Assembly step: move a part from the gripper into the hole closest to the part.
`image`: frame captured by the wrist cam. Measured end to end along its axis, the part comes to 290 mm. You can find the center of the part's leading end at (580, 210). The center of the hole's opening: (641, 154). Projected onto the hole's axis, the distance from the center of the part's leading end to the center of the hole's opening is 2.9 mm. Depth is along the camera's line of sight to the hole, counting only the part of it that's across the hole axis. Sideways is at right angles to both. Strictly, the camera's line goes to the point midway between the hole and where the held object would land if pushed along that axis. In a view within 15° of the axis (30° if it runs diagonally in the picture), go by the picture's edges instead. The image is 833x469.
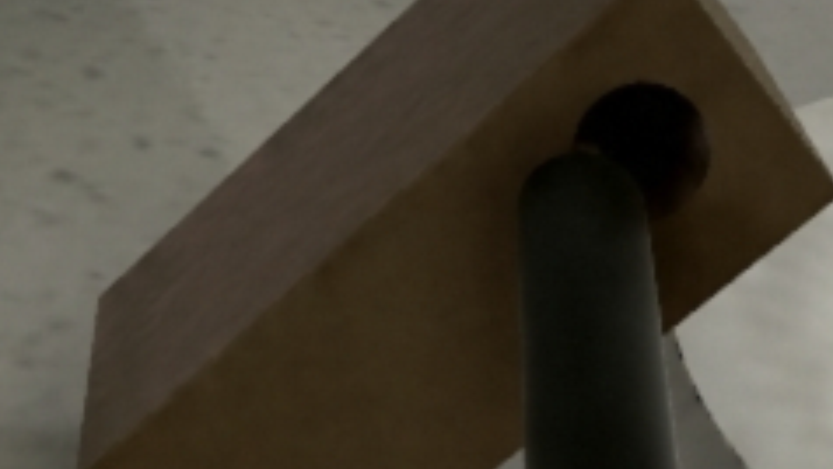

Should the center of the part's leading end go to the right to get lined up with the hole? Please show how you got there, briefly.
Leading end at (580, 210), hole at (641, 154)
Gap along the axis ≈ 2.9 mm
Pushed straight in, it lands at (575, 194)
Its miss has a component of 76.0 px to the left
Scale that way ≈ 13.06 px/mm
Offset = 76.0 / 13.06 = 5.8 mm
Answer: Yes
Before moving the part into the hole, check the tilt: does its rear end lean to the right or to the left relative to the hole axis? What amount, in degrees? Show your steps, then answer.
Leading end at (580, 210)
20 mm back along its center line: (590, 357)
If it were straight, that would be at (624, 337)
The difference has a component of 39.3 px to the left
At about 14.74 px/mm, that's 39.3 / 14.74 = 2.7 mm
Its rear end leans asin(2.7 / 20) = 8° that way, so its leading end points to the right
Answer: Left, 8°
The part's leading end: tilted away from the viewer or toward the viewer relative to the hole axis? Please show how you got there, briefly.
Leading end at (580, 210)
20 mm back along its center line: (590, 357)
If it were straight, that would be at (624, 337)
The difference has a component of 7.5 px away from the viewer
At about 12.94 px/mm, that's 7.5 / 12.94 = 0.6 mm
Its rear end leans asin(0.6 / 20) = 2° that way, so its leading end points toward the viewer
Answer: Toward
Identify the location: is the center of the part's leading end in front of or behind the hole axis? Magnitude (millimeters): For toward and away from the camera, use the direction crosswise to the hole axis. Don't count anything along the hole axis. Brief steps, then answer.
Leading end at (580, 210), hole at (641, 154)
Gap along the axis ≈ 2.9 mm
Pushed straight in, it lands at (575, 194)
Its miss has a component of 10.2 px away from the viewer
Scale that way ≈ 12.2 px/mm
Offset = 10.2 / 12.2 = 0.8 mm
Answer: Behind, 0.8 mm
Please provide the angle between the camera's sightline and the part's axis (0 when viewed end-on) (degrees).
29°
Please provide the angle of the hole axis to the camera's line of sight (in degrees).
25°
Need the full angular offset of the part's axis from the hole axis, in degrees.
8°
